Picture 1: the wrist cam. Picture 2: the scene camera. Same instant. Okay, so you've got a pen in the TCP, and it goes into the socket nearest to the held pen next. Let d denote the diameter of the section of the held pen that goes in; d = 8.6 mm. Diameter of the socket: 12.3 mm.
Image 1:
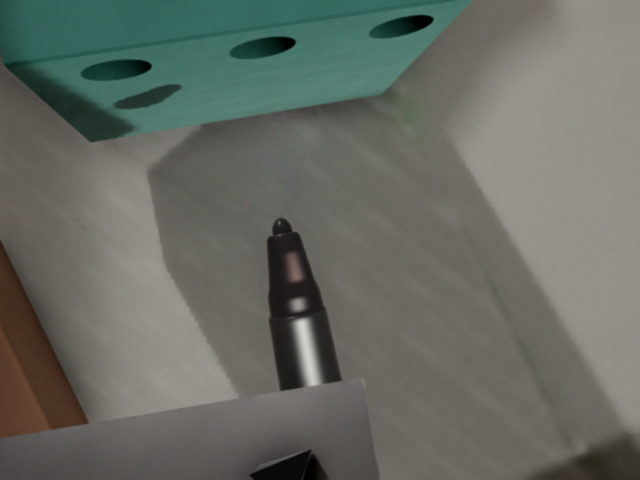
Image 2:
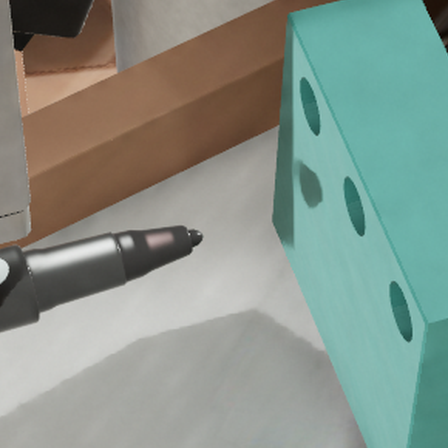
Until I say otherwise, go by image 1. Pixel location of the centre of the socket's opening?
(262, 48)

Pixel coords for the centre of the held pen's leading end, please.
(279, 217)

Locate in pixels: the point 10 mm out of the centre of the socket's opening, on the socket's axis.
(273, 102)

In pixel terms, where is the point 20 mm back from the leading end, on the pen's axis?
(300, 326)

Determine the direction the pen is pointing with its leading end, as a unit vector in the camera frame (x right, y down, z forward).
[-0.18, -0.98, -0.03]

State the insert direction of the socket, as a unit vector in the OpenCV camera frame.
[-0.19, -0.98, 0.00]

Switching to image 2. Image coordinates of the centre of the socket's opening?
(354, 206)

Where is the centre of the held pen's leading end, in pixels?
(203, 235)

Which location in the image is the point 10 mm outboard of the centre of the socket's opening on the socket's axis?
(306, 218)

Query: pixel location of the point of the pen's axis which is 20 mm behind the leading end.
(105, 262)

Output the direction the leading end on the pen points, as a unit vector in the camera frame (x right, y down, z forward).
[0.95, -0.25, 0.19]

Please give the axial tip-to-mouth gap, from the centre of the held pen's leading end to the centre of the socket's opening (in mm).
30.7

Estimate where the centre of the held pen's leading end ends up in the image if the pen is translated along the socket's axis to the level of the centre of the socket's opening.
(349, 197)

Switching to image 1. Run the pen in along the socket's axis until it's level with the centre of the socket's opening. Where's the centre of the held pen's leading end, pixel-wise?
(247, 51)

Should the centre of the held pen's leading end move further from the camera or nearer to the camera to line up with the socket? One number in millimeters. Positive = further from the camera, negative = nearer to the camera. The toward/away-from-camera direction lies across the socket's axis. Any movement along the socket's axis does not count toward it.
-0.2

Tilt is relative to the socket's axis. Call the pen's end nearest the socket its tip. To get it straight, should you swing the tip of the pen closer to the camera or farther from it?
farther

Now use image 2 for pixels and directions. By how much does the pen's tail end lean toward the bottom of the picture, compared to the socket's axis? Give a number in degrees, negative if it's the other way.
1
